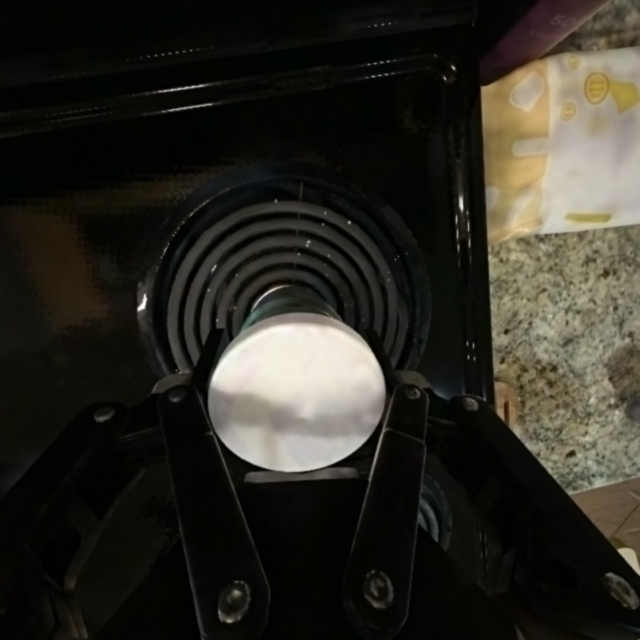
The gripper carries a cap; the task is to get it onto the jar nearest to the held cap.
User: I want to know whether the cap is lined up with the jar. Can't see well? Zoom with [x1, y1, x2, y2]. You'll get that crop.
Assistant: [140, 240, 420, 520]
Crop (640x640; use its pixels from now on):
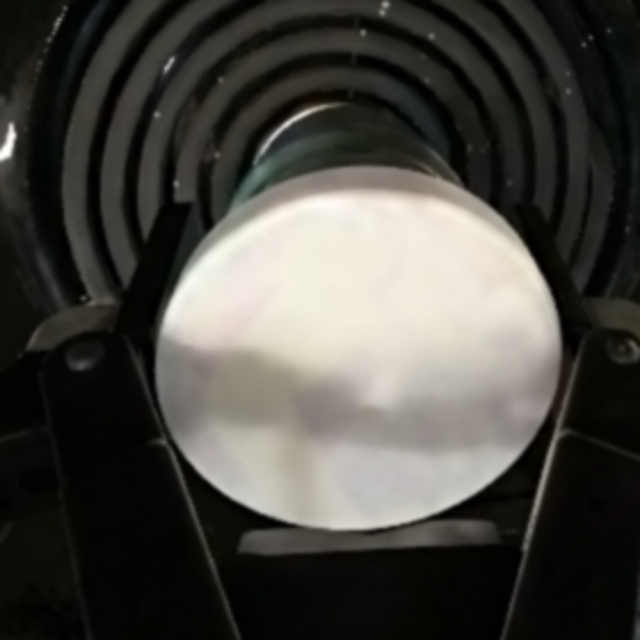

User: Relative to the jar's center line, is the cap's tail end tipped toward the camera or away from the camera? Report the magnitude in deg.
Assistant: 7.8° away

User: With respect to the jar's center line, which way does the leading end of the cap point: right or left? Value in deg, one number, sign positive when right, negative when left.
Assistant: 1.7

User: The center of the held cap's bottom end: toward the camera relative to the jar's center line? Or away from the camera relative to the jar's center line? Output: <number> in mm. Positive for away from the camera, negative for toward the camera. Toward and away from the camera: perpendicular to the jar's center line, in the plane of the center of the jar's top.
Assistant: 0

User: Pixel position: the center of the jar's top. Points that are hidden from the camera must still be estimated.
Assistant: (354,281)

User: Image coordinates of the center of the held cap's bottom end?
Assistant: (361,340)

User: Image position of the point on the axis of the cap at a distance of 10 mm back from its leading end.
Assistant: (362,375)

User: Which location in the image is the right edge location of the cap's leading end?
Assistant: (546,326)

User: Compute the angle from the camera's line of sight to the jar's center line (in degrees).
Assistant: 21.0

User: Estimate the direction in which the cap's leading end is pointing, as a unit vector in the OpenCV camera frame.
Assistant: [-0.08, -0.35, 0.93]

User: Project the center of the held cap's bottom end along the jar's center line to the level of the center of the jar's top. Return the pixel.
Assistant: (356,280)

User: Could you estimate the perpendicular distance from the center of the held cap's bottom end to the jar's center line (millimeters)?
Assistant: 1
